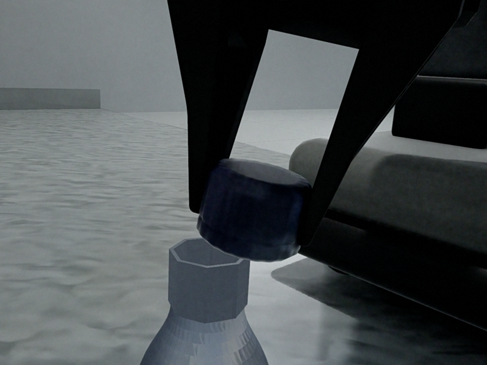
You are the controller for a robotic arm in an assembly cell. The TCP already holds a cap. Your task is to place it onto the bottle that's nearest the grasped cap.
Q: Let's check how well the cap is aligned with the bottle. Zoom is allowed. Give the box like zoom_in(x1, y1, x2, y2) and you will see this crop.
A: zoom_in(130, 75, 420, 365)
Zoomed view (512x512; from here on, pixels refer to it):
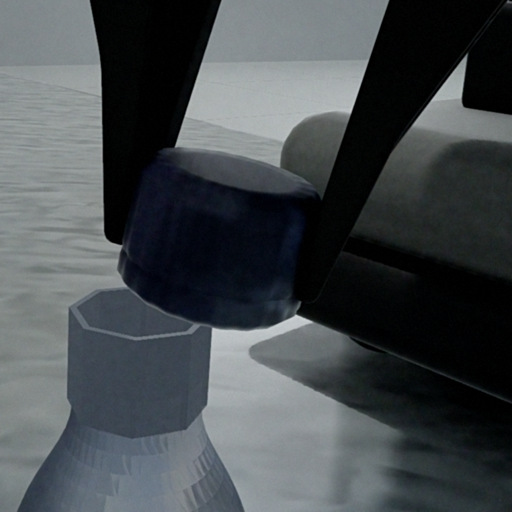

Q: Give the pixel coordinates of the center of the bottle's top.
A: (141, 310)

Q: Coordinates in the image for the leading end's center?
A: (206, 293)

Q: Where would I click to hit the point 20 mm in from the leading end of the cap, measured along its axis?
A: (230, 192)

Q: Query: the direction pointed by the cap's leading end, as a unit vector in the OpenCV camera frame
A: [-0.22, 0.94, 0.25]

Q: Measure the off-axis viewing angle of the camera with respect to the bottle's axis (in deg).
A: 68°

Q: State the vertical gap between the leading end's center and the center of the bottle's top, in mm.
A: 9.9 mm

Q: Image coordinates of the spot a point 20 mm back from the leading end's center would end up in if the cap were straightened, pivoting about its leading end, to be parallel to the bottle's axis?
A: (212, 189)

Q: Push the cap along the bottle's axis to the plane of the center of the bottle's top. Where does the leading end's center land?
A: (203, 342)

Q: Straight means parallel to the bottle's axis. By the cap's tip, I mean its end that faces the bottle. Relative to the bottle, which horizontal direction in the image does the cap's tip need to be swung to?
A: Right

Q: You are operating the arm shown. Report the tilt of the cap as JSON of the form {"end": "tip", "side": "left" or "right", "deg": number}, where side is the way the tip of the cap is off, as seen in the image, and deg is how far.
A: {"end": "tip", "side": "left", "deg": 9}

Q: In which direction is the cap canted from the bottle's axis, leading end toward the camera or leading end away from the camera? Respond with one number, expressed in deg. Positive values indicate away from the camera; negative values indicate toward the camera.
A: 1

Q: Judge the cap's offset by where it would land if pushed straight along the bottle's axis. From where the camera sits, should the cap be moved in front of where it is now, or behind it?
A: behind

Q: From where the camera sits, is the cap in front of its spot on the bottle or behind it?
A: in front
